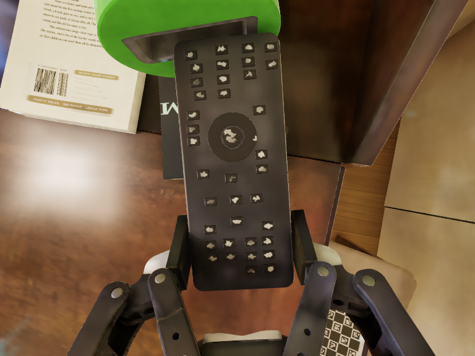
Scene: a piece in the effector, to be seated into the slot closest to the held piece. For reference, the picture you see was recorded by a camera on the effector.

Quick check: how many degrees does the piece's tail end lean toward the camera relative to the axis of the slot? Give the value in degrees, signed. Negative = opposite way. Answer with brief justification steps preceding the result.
If it were straight, the piece would be seen about 63° from end-on
It's seen about 67° from end-on
Its tail end leans 67 - 63 = 4° away from the camera, so its leading end points toward the camera
Answer: -4
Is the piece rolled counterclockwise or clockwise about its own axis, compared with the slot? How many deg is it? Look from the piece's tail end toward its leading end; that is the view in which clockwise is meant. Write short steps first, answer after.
Across its leading end, its midline runs from (180, 49) to (273, 39)
Matched to the slot, that would run from (180, 48) to (273, 40)
So it's rolled about 1° counterclockwise
Answer: 1 deg counterclockwise
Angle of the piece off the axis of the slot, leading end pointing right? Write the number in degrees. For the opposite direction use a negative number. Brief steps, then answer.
Leading end at (226, 44)
50 mm back along its center line: (233, 132)
If it were straight, that would be at (238, 130)
The difference has a component of 5.3 px left
At about 1.73 px/mm, that's 5.3 / 1.73 = 3.1 mm
Its tail end leans asin(3.1 / 50) = 4° that way, so its leading end points right
Answer: 4
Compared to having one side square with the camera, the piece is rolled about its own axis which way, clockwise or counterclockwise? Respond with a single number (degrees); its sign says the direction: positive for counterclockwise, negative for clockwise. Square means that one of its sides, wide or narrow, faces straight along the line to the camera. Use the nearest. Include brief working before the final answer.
Across its leading end, its midline runs from (180, 49) to (273, 39)
Square to the camera, that would run from (179, 48) to (273, 41)
So it's rolled about 4° counterclockwise
Answer: 4
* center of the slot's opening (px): (194, 42)
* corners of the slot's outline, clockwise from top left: (132, 39), (246, 20), (247, 46), (151, 61)
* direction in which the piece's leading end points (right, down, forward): [-0.07, -1.00, -0.06]
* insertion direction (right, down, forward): [-0.14, -0.99, 0.02]
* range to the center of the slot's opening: 17.3 cm
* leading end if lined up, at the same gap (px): (194, 47)
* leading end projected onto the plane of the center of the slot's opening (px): (226, 40)
